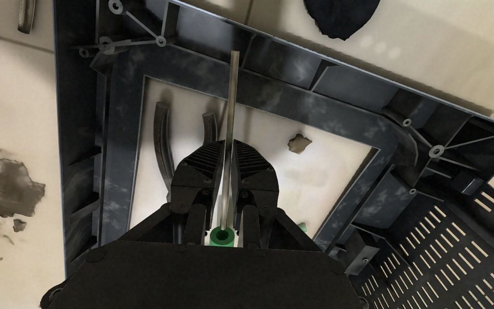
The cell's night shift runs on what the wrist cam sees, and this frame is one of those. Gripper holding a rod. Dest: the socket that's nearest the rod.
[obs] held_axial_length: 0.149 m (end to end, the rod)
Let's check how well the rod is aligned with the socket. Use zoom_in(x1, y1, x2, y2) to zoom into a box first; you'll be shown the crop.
zoom_in(160, 170, 260, 270)
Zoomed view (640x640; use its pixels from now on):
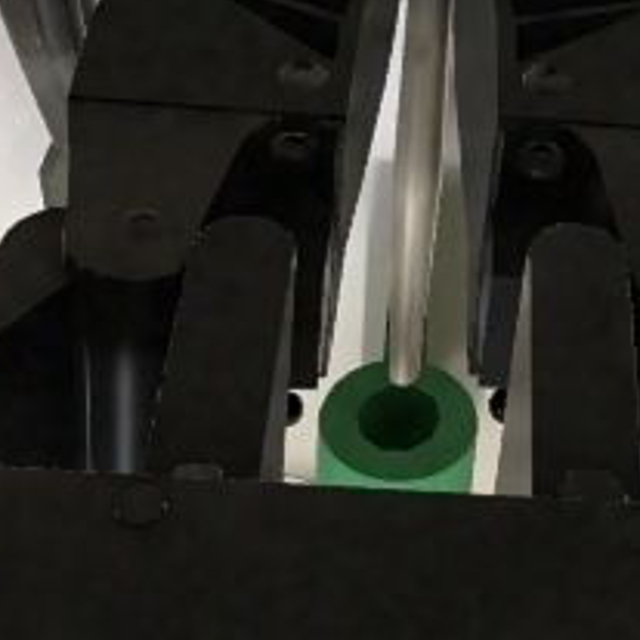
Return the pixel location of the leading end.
(403, 374)
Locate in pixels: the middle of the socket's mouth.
(398, 417)
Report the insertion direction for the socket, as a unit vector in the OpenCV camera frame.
[-0.10, 0.87, 0.48]
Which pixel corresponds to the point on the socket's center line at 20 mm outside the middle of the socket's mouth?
(407, 308)
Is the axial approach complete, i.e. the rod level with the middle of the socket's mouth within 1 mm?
Yes
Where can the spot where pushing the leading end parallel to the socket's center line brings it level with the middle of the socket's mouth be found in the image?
(403, 377)
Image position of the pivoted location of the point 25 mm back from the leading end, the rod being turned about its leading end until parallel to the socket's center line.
(414, 238)
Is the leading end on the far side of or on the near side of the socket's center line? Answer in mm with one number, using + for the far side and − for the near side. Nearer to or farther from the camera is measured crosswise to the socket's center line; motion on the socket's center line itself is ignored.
7.3
